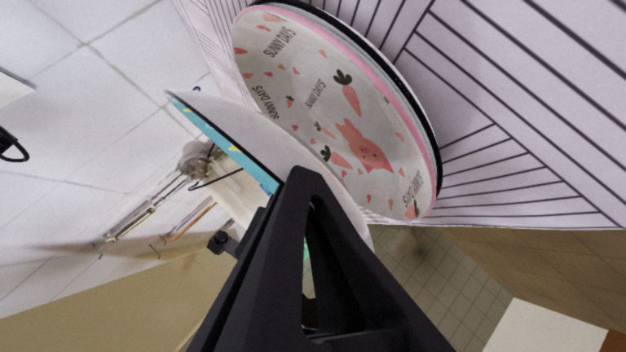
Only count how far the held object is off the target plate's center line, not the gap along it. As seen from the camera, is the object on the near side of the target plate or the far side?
far

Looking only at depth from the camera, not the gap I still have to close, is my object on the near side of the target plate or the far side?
It's on the far side.

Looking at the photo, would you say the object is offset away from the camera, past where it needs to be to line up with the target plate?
Yes

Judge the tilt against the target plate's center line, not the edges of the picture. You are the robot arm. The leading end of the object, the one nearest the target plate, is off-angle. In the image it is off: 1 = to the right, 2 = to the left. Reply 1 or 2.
2

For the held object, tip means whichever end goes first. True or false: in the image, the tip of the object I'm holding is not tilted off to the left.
False
